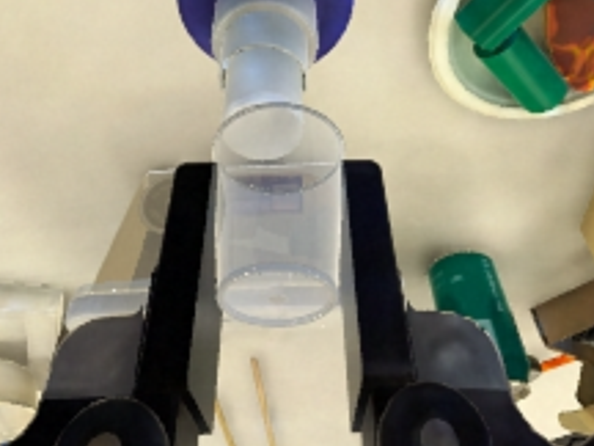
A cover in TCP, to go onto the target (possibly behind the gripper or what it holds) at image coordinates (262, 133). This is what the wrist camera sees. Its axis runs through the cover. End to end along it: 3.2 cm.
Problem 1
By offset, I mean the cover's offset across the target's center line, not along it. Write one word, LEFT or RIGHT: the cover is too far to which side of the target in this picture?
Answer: RIGHT
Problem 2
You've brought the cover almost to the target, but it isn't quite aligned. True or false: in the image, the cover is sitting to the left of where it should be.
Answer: False
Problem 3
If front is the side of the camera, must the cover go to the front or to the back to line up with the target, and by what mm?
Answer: To the back, 3 mm.
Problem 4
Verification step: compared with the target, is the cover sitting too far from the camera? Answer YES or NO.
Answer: NO
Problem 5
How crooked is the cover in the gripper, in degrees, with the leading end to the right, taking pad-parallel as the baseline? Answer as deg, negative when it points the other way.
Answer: 0.0
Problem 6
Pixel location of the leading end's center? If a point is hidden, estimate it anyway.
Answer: (279, 150)
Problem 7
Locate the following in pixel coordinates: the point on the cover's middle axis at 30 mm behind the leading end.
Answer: (277, 291)
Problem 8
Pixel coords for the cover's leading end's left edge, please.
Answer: (212, 149)
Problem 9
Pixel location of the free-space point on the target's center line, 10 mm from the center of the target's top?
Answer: (261, 169)
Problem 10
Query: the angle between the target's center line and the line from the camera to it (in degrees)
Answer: 44.4°
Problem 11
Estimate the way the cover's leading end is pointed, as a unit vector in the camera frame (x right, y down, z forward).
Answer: [-0.02, -0.70, 0.71]
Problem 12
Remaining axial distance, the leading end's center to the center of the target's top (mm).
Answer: 8 mm
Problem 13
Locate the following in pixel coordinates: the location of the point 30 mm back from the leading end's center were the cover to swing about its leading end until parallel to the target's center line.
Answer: (279, 291)
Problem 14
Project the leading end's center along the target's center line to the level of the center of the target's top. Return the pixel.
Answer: (278, 124)
